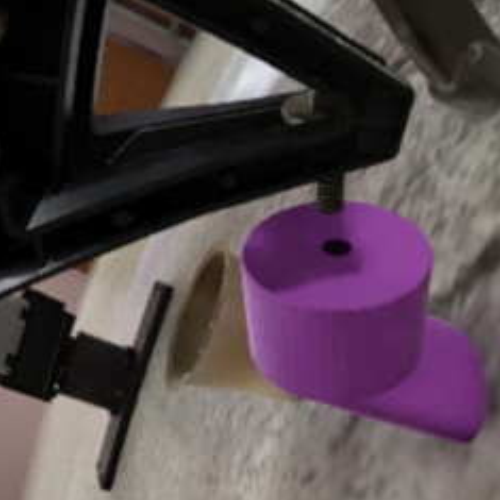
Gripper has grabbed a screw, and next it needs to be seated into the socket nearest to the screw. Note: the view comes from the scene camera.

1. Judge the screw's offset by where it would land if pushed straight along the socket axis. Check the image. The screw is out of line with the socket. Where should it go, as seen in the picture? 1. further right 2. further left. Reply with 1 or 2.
1
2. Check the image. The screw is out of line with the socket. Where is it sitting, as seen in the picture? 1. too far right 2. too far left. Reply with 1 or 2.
2
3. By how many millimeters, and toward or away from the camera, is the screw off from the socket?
1.7 mm toward the camera.
